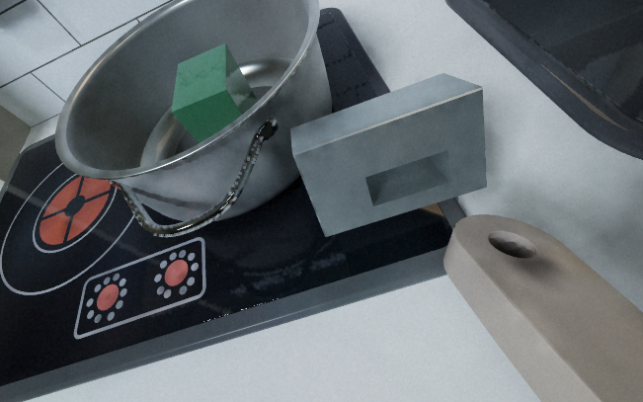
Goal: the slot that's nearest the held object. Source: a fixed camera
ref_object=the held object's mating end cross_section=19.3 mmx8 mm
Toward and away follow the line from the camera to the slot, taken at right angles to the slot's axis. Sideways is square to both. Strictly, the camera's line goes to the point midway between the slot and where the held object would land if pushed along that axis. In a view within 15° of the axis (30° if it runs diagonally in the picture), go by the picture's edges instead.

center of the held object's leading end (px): [475, 229]
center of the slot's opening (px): [408, 179]
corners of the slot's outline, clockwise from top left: [365, 177], [447, 150], [451, 181], [373, 206]
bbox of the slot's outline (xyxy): [365, 150, 451, 206]
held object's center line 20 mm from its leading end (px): [545, 305]
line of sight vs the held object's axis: 48°
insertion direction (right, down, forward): [-0.05, -0.51, 0.86]
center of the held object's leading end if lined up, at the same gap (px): [438, 217]
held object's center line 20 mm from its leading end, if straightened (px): [544, 305]
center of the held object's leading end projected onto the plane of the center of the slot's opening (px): [440, 190]

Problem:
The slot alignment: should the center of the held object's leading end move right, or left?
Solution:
left

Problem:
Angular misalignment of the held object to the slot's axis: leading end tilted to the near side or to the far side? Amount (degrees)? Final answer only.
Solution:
1° to the near side

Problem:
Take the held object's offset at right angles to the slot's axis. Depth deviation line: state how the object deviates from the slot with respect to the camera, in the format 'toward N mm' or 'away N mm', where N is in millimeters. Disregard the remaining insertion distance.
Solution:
away 8.4 mm

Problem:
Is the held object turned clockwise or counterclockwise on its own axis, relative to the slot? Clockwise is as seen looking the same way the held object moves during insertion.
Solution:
clockwise
